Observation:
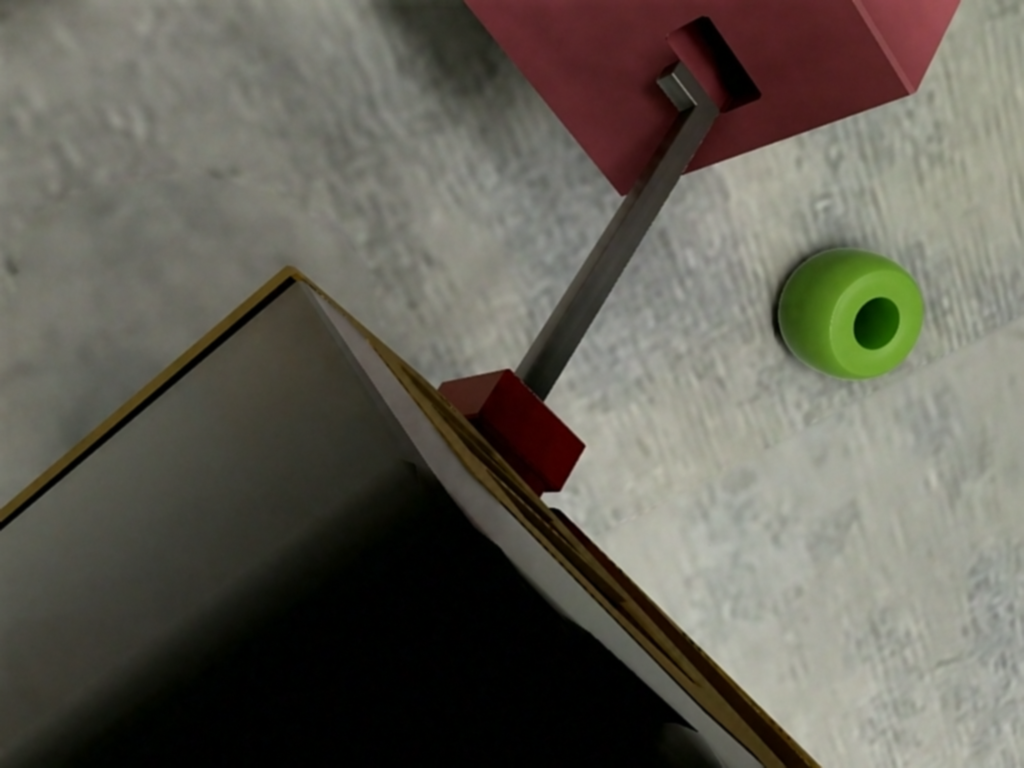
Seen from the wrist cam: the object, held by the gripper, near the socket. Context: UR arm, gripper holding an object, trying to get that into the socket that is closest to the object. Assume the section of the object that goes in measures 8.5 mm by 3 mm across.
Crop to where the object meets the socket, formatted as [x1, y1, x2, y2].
[500, 0, 830, 330]
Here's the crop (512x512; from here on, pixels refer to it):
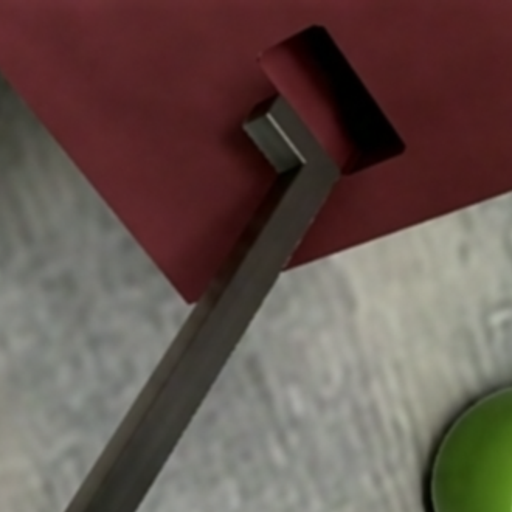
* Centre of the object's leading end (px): (299, 137)
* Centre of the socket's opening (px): (331, 103)
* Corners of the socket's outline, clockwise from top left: (253, 55), (320, 21), (409, 150), (341, 178)
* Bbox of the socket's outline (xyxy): [253, 21, 409, 178]
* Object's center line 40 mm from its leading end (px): (67, 503)

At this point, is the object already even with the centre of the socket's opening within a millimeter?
Yes
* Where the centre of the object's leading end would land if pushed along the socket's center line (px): (302, 134)

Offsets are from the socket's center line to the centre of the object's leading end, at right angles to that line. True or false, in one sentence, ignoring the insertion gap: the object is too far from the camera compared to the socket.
True, it is too far from the camera.

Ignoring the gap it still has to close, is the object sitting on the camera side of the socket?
No

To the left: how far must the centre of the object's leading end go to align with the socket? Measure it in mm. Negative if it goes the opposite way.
-0.6

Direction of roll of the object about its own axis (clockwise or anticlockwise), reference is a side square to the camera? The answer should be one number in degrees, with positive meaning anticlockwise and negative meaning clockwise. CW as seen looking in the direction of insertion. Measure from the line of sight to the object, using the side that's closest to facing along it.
-26

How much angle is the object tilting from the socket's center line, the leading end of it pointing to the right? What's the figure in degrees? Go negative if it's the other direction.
-1
